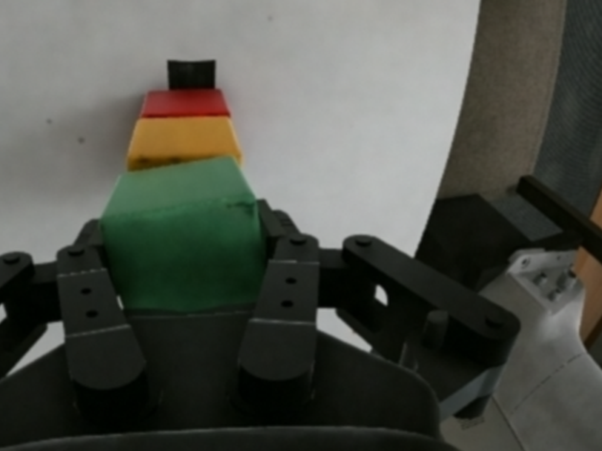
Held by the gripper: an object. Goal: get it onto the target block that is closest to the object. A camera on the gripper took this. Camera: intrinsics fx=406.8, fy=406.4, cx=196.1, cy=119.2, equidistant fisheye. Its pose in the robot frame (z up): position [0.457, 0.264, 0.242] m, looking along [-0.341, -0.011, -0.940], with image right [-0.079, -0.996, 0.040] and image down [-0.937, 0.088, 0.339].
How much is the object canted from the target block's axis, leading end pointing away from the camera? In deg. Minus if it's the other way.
+10.0
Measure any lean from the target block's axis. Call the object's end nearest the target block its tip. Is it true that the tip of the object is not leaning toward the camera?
Yes
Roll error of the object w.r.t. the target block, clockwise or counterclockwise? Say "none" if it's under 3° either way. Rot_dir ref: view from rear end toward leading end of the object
Counterclockwise
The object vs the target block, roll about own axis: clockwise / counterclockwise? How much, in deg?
Counterclockwise, 8.1°
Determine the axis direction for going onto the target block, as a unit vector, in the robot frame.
[0.00, 0.00, -1.00]
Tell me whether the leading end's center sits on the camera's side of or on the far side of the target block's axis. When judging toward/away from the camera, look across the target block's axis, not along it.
Far side
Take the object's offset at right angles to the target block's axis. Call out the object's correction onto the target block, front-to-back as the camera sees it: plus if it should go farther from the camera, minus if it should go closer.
-2.2 mm
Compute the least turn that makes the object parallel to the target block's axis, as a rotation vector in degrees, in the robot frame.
[-1, -10, 0]
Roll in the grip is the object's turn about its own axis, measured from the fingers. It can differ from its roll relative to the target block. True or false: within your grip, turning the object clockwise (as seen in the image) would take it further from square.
False
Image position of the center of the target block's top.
(186, 206)
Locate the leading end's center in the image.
(186, 217)
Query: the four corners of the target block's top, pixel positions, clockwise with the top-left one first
(126, 157), (242, 154), (238, 246), (136, 250)
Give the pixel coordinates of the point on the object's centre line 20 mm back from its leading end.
(187, 238)
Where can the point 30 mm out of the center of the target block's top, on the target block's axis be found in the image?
(187, 249)
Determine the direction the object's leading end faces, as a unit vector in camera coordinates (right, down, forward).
[-0.04, -0.17, 0.98]
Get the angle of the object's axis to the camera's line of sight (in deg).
23.5°
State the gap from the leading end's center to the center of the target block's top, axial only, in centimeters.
0.54 cm
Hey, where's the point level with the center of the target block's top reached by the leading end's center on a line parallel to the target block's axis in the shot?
(186, 210)
